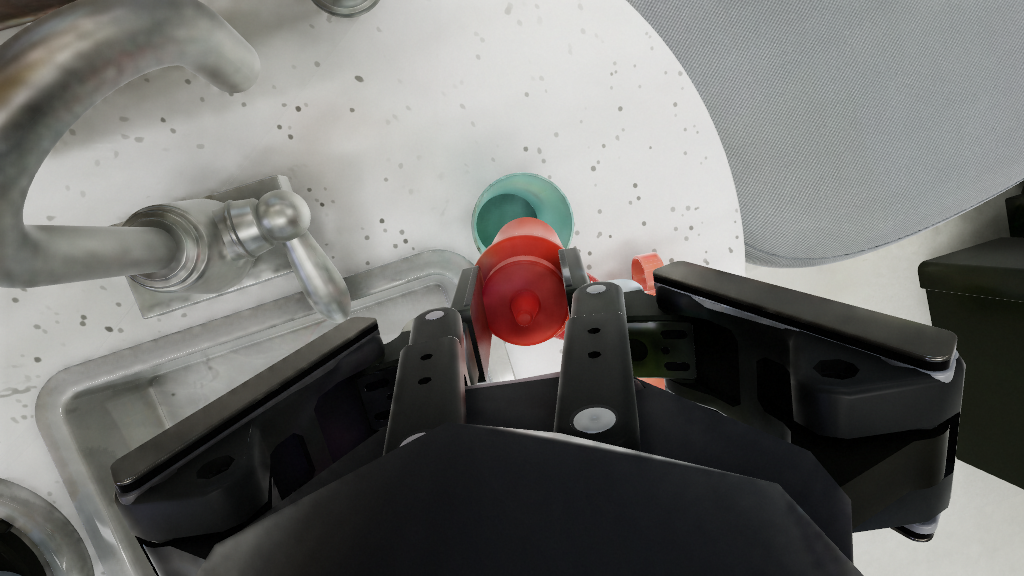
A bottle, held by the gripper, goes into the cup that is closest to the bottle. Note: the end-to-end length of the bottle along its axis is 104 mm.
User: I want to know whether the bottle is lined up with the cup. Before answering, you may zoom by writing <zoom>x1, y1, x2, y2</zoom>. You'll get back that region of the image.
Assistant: <zoom>370, 60, 660, 350</zoom>
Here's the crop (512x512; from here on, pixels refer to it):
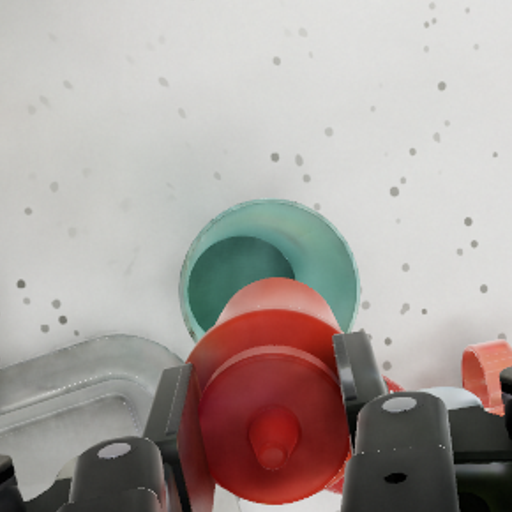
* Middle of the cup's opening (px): [271, 291]
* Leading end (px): [277, 336]
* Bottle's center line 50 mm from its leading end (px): [275, 379]
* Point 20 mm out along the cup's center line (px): [282, 291]
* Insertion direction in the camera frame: [-0.12, -0.11, 0.99]
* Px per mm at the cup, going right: 3.8
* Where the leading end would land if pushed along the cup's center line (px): [274, 336]
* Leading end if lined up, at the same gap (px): [273, 291]
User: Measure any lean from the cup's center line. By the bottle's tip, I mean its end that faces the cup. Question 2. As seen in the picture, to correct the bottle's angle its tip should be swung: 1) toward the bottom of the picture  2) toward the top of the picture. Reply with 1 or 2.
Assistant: 1
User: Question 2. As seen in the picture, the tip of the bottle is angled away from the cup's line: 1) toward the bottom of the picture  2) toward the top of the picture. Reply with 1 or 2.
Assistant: 2
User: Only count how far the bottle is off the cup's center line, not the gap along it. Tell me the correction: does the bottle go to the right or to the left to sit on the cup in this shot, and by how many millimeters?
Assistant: To the left, 1.1 millimeters
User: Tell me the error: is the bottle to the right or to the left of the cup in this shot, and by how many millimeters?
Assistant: To the right, 1.1 millimeters
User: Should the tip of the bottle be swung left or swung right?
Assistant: It should be swung left.
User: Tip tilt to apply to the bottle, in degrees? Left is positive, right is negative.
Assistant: +9°
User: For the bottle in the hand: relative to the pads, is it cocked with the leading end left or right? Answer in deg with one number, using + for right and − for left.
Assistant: 0
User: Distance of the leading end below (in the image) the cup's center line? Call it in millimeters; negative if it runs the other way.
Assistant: 11.7
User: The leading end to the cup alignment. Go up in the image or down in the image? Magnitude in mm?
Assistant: Up, 11.7 mm
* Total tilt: 12 deg
